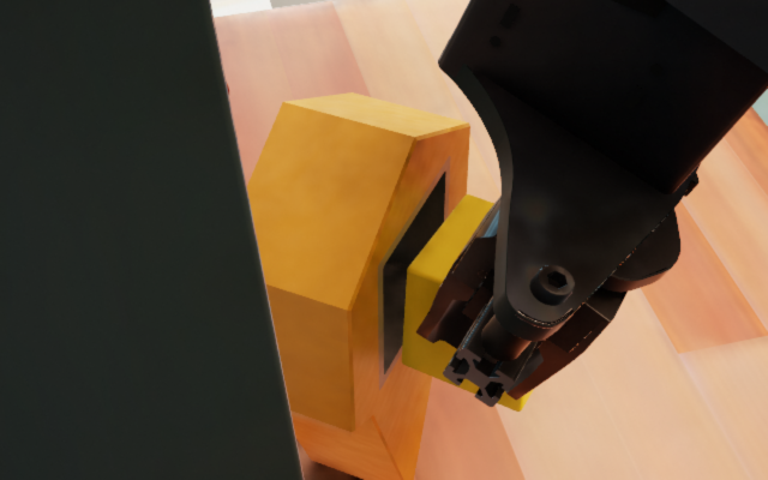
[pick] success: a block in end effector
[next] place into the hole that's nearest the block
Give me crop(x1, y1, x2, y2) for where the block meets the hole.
crop(240, 130, 570, 460)
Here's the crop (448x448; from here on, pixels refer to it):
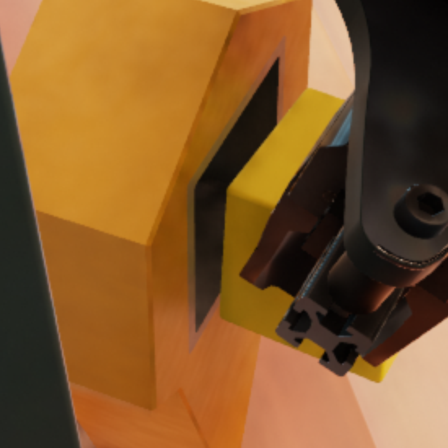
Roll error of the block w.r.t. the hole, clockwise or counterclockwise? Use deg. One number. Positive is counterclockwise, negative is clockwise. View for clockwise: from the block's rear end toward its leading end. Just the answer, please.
-3
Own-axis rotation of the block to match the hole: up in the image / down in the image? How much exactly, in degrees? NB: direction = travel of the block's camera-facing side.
down, 3 degrees
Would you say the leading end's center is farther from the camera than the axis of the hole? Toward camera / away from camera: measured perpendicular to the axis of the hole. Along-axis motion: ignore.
yes
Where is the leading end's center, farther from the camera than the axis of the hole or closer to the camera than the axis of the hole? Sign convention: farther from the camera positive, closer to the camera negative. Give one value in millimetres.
2.8
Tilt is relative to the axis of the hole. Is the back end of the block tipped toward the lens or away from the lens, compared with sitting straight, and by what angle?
Toward the lens, 2°
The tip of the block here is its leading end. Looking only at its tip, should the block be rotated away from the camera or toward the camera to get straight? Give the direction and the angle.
Toward the camera, 2°
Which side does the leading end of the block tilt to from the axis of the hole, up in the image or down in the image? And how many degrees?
up, 4 degrees
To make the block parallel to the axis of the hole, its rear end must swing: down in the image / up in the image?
up
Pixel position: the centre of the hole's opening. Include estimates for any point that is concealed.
x=237, y=194
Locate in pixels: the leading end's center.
x=262, y=201
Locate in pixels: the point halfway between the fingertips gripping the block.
x=356, y=234
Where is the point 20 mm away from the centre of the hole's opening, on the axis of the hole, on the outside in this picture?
x=353, y=229
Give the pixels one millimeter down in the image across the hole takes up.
6.1
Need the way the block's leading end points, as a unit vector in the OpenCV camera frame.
[-0.88, -0.33, 0.34]
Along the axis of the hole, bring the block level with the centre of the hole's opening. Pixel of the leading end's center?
x=242, y=195
